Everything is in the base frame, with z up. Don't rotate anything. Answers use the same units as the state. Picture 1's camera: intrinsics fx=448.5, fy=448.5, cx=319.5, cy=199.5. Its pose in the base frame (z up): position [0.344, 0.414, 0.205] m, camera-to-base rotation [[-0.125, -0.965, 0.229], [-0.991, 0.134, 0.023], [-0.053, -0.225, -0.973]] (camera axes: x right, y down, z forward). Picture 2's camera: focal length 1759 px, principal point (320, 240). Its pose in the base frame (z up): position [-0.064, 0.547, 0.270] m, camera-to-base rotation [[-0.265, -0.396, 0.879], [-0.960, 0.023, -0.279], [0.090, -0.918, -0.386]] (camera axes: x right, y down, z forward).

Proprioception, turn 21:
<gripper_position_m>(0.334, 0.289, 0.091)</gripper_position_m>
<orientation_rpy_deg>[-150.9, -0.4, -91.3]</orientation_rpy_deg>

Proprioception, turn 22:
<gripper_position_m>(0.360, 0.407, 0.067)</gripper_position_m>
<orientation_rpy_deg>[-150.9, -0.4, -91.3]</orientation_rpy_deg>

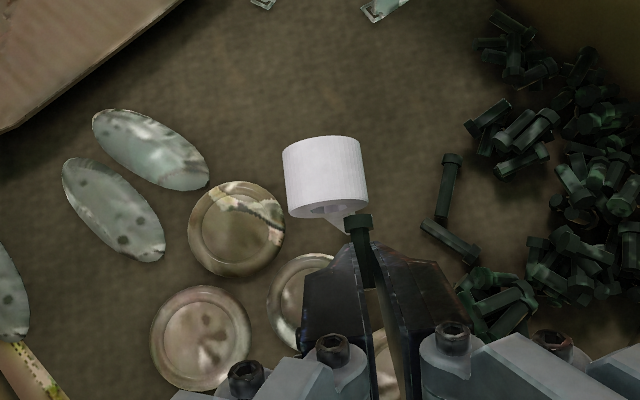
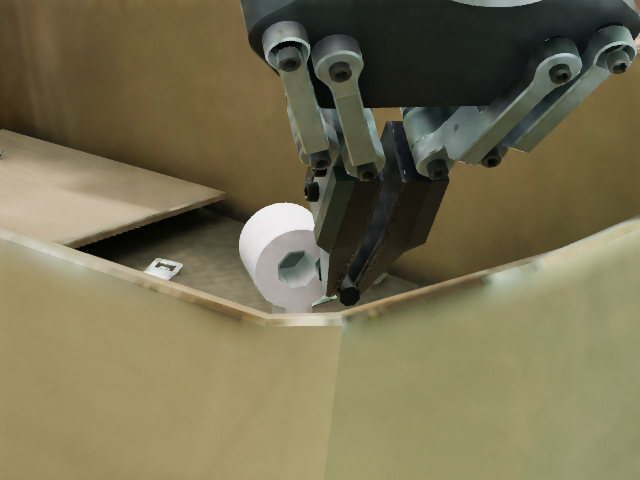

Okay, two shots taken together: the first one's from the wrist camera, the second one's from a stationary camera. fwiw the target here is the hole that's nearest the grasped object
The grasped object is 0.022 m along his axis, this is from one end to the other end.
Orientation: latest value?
[-150.9, -0.4, -91.3]

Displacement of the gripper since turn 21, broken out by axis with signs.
(0.026, 0.118, -0.024)

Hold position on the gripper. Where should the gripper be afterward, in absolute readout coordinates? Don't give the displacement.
(0.360, 0.407, 0.067)
